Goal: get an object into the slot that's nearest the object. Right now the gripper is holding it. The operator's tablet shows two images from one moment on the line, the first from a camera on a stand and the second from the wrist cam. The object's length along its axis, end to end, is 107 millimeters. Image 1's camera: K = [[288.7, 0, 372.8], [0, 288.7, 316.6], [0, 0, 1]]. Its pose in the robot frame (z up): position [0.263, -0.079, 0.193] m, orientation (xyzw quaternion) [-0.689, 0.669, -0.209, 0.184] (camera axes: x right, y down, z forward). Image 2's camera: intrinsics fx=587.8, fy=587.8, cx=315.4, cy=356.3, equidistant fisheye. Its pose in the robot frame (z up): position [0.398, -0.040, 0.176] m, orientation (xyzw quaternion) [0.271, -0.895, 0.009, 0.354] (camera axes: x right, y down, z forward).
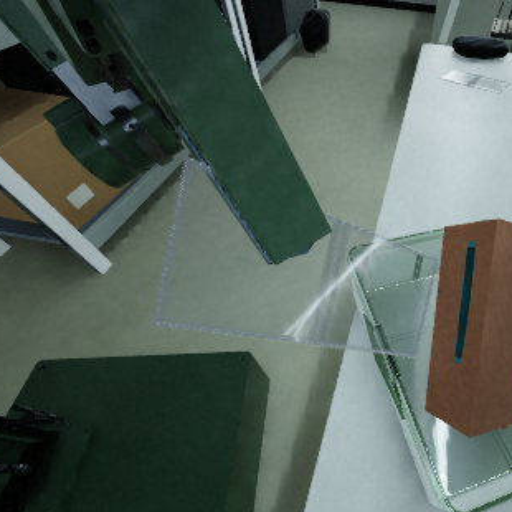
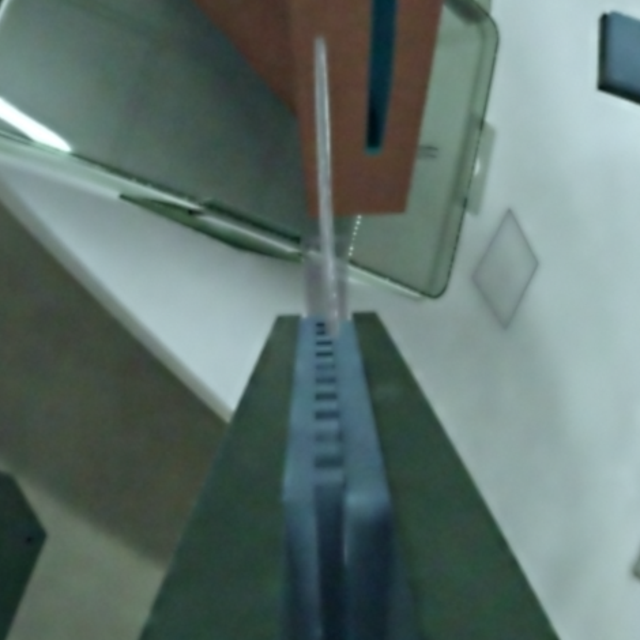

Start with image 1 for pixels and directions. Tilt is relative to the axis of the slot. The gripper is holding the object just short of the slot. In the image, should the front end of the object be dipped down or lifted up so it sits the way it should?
up
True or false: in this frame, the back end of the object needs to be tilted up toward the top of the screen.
False
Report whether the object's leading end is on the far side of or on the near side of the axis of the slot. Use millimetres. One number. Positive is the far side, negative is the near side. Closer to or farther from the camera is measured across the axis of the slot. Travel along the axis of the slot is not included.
14
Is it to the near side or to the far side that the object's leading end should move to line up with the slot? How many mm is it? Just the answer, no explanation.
near side, 14 mm
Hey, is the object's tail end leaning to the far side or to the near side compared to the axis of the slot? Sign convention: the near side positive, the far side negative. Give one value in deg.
1
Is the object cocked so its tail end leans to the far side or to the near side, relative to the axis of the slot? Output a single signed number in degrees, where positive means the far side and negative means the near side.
-1
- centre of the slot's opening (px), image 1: [465, 303]
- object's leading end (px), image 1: [426, 308]
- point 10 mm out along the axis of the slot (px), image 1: [450, 303]
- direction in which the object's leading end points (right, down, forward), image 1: [0.81, 0.17, 0.56]
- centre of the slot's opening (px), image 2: [380, 79]
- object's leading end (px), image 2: [324, 130]
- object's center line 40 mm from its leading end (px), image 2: [335, 274]
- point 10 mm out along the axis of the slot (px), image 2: [384, 111]
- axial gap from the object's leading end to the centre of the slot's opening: 12 mm
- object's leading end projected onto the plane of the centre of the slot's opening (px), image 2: [321, 93]
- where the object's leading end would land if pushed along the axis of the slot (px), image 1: [443, 309]
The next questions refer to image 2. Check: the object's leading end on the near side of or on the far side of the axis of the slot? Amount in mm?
far side, 3 mm
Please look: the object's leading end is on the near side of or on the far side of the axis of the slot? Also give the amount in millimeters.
far side, 3 mm
